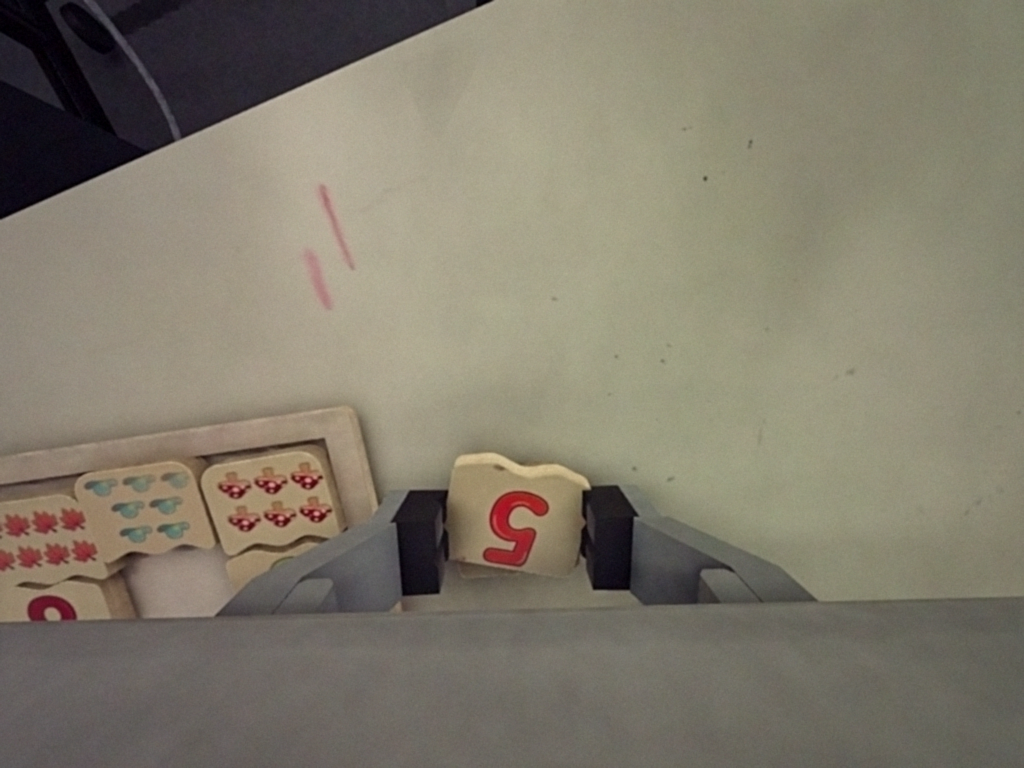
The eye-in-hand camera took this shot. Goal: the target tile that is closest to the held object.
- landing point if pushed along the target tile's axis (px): (514, 501)
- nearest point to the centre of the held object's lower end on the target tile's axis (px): (516, 537)
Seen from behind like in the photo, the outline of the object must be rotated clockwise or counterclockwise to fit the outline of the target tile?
counterclockwise
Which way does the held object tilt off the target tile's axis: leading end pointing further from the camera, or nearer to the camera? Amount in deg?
nearer, 1°
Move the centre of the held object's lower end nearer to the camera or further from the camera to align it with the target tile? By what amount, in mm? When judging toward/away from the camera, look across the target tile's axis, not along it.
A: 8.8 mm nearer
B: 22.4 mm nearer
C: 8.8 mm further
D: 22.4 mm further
C
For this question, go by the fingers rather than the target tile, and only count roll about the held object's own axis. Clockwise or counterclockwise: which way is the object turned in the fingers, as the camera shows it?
clockwise
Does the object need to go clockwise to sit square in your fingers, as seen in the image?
No
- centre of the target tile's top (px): (515, 529)
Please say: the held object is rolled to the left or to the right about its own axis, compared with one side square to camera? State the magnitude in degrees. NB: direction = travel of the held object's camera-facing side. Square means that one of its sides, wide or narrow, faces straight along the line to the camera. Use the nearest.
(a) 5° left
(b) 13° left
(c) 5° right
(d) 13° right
d
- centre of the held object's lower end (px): (514, 507)
